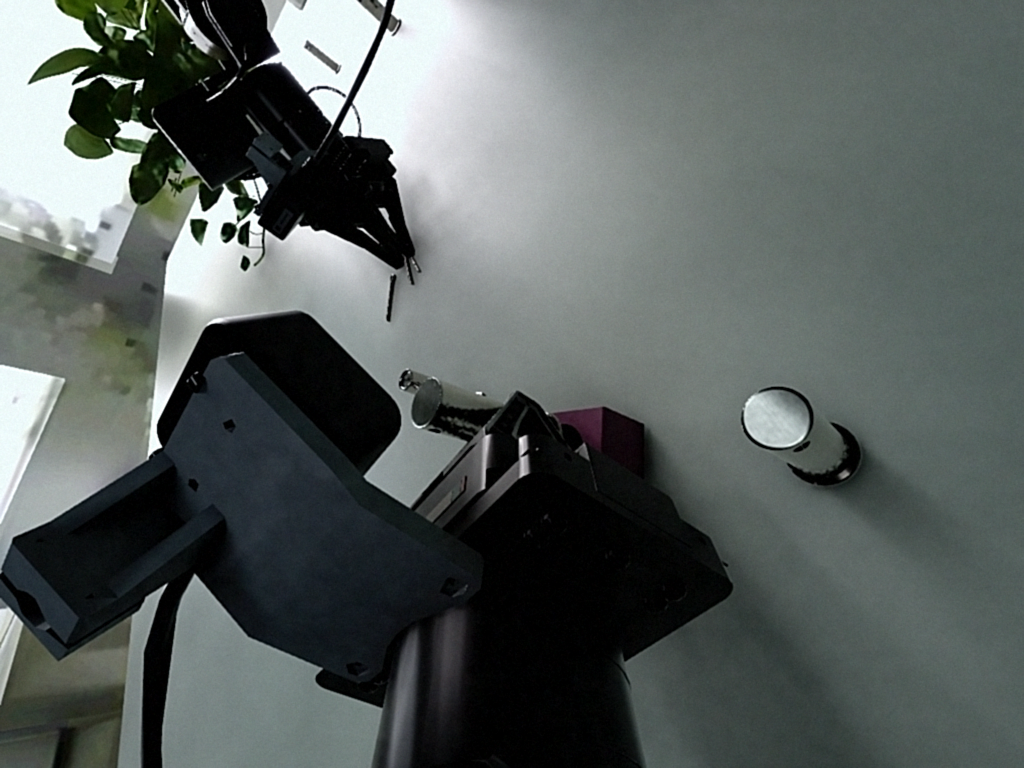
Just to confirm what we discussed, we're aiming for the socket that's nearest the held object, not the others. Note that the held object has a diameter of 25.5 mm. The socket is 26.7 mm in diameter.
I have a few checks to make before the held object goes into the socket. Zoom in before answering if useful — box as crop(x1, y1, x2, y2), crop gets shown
crop(370, 290, 620, 540)
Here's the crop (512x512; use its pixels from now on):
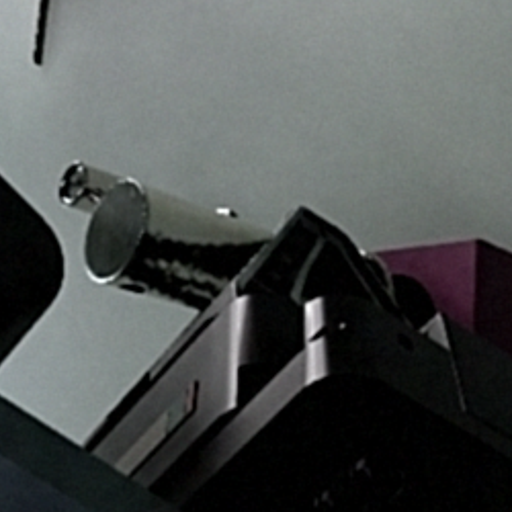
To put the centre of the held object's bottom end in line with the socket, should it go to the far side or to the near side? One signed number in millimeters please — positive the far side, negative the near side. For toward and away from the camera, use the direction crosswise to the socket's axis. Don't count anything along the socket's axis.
0
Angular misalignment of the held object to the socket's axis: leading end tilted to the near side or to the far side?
near side
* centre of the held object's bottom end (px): (353, 306)
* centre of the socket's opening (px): (389, 329)
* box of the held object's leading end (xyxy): [313, 252, 396, 363]
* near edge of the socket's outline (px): (434, 343)
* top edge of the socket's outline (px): (404, 275)
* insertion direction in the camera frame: [0.67, 0.27, 0.69]
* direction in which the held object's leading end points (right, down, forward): [0.72, 0.29, 0.62]
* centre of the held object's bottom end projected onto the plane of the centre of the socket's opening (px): (391, 318)
